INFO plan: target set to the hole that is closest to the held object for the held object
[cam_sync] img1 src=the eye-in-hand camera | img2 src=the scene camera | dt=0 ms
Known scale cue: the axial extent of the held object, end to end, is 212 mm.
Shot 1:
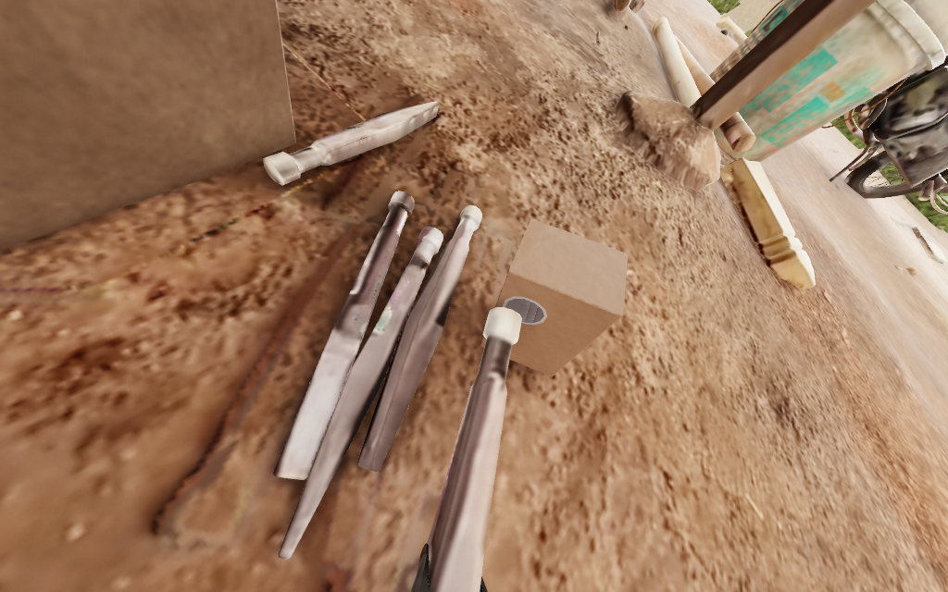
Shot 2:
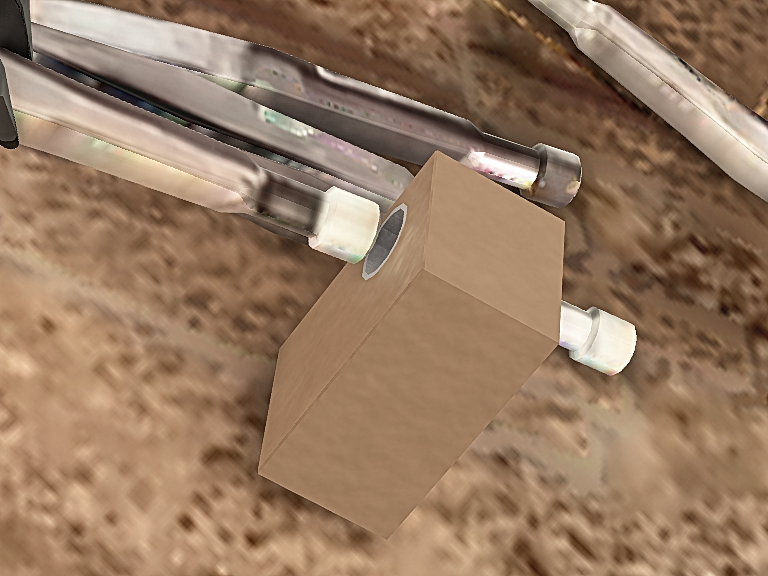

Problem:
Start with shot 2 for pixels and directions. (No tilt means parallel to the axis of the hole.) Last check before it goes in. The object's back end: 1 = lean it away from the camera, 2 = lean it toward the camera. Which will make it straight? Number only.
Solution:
1
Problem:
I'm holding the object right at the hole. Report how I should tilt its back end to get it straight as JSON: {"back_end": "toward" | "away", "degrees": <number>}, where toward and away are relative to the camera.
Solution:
{"back_end": "away", "degrees": 5}
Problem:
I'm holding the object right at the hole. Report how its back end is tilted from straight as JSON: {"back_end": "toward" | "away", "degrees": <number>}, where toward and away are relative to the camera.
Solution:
{"back_end": "toward", "degrees": 5}
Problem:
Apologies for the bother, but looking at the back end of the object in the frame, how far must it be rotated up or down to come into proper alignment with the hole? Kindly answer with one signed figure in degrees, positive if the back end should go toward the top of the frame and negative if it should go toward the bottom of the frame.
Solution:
+7°
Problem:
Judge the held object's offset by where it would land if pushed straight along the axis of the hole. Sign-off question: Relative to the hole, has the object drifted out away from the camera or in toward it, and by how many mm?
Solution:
Out away from the camera, 12 mm
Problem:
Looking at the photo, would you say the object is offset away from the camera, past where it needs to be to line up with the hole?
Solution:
Yes
